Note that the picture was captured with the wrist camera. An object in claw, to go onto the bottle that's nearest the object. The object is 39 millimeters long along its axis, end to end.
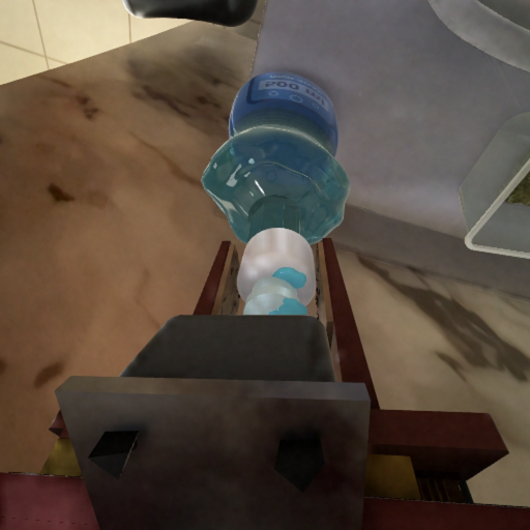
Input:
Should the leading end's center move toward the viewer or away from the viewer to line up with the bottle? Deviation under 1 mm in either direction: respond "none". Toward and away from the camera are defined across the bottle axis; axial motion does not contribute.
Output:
none
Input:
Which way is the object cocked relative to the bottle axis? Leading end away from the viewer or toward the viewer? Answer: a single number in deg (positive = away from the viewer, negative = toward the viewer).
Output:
14
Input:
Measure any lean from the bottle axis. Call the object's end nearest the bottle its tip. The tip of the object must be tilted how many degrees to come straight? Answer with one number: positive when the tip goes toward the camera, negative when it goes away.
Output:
+14°
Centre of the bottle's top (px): (274, 248)
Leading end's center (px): (278, 259)
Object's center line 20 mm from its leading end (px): (276, 285)
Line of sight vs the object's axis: 30 degrees
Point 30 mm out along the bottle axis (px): (270, 299)
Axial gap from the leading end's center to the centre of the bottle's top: 7.5 mm
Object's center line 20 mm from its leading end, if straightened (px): (275, 294)
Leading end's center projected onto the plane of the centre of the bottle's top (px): (278, 248)
